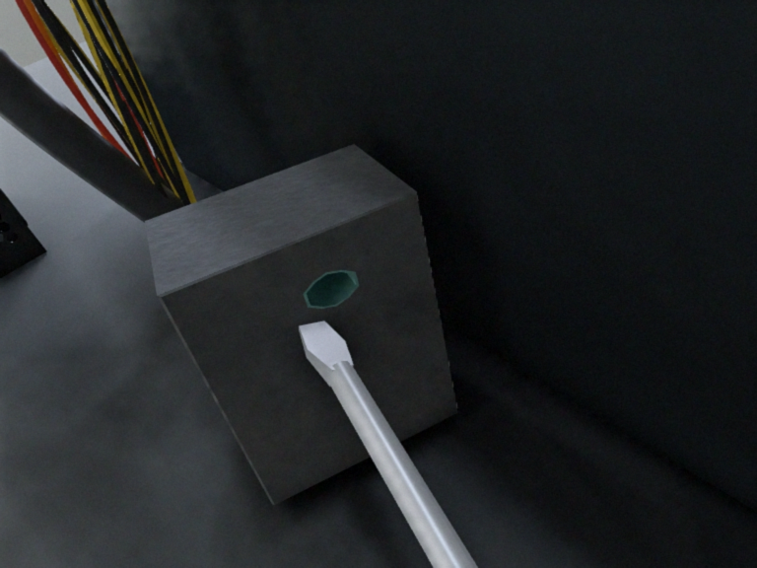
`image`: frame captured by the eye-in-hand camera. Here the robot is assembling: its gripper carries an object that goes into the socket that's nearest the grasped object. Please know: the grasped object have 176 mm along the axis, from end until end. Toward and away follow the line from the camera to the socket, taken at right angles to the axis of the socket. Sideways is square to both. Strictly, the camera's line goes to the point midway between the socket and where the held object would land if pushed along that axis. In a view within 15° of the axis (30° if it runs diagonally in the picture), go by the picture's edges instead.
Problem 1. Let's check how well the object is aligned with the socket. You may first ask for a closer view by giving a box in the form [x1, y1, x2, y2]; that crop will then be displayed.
[210, 250, 420, 460]
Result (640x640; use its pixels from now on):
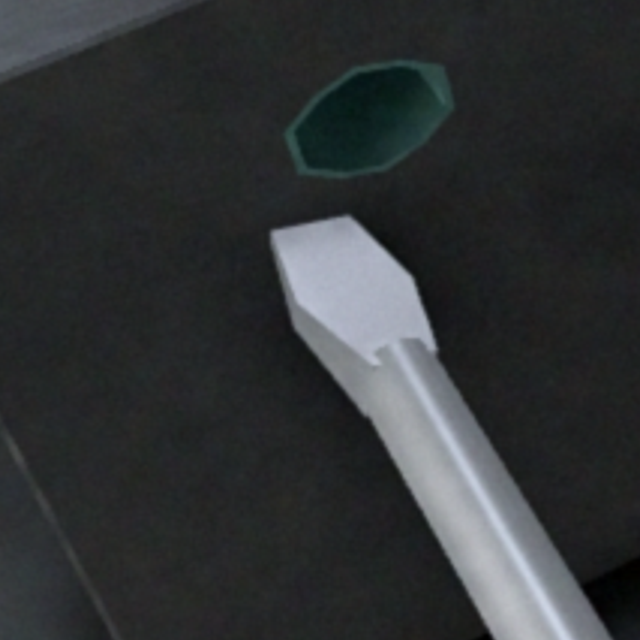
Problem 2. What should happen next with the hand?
Tilt the object's rear end 9.7° nearer to the camera, pivoting on its leading end. Shift the object 7 mm to the right and 4 mm nearer to the camera. Then guide it straight in.
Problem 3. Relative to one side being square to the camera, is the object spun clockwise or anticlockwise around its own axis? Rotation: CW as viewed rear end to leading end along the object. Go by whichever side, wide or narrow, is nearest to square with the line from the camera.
clockwise
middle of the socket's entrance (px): (371, 119)
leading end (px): (309, 228)
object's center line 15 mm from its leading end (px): (408, 394)
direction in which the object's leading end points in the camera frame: [-0.45, -0.58, 0.68]
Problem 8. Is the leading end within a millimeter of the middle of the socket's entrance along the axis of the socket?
yes
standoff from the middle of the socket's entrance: 1 mm
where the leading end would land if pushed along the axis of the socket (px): (307, 223)
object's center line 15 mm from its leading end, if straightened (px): (389, 370)
